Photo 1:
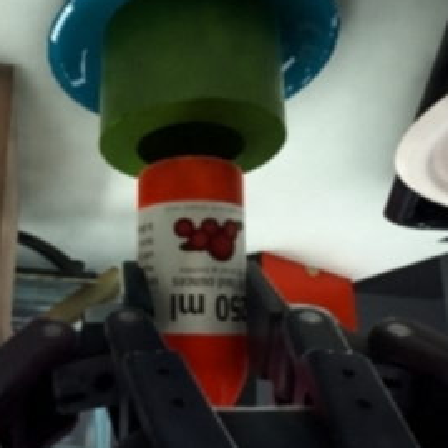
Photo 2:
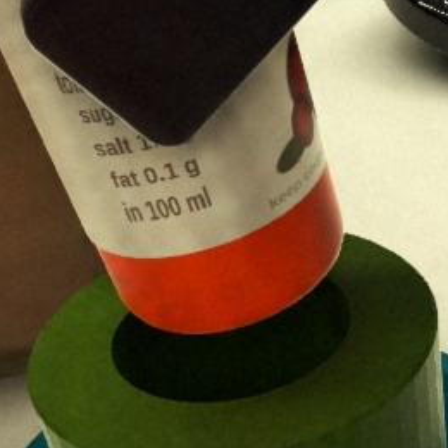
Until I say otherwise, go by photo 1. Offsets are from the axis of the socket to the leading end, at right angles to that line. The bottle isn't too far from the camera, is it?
No, it isn't.
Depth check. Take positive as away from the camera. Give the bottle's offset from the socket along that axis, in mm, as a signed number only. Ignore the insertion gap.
-2.5
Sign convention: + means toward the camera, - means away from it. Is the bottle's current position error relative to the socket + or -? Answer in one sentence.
The error is +.
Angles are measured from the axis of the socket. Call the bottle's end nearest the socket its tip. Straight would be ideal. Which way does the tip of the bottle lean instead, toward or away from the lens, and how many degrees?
Toward the lens, 7°
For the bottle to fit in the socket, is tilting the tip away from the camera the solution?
Yes
